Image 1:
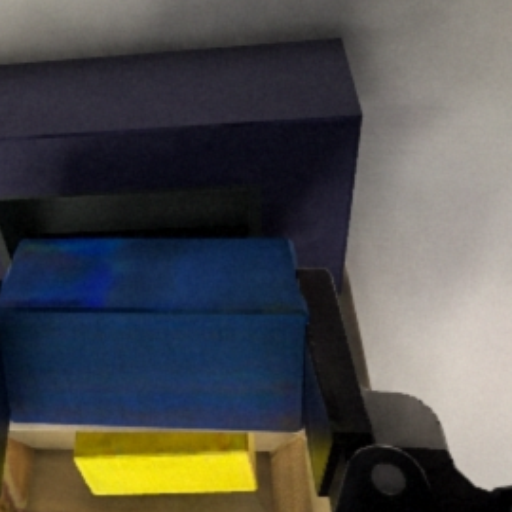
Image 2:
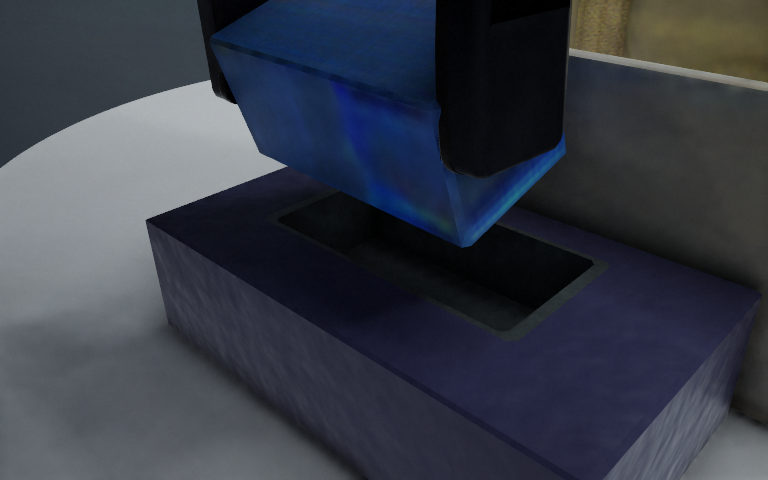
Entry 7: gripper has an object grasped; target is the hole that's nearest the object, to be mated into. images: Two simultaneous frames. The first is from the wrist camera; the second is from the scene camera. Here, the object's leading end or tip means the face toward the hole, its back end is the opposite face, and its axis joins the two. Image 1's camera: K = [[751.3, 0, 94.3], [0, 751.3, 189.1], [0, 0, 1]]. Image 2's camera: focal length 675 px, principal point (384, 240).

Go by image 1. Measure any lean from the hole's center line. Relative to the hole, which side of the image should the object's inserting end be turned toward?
Left
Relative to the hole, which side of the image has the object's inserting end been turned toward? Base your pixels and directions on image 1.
Right
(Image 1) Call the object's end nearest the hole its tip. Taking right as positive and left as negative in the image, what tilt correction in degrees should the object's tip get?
-3°
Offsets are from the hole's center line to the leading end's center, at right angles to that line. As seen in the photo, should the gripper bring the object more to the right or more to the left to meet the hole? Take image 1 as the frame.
It should bring it more to the left.
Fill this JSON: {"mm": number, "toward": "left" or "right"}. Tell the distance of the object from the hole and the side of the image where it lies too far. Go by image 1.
{"mm": 7.9, "toward": "right"}
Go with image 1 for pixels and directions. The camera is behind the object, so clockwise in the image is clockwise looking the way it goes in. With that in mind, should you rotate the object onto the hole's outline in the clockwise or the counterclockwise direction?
Rotate it in the counterclockwise direction.
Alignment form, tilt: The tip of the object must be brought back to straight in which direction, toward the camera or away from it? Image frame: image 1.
The tip must be brought back 18° toward the camera.
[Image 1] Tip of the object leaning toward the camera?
No
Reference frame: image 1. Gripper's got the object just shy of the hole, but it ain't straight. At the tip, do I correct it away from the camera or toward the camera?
Toward
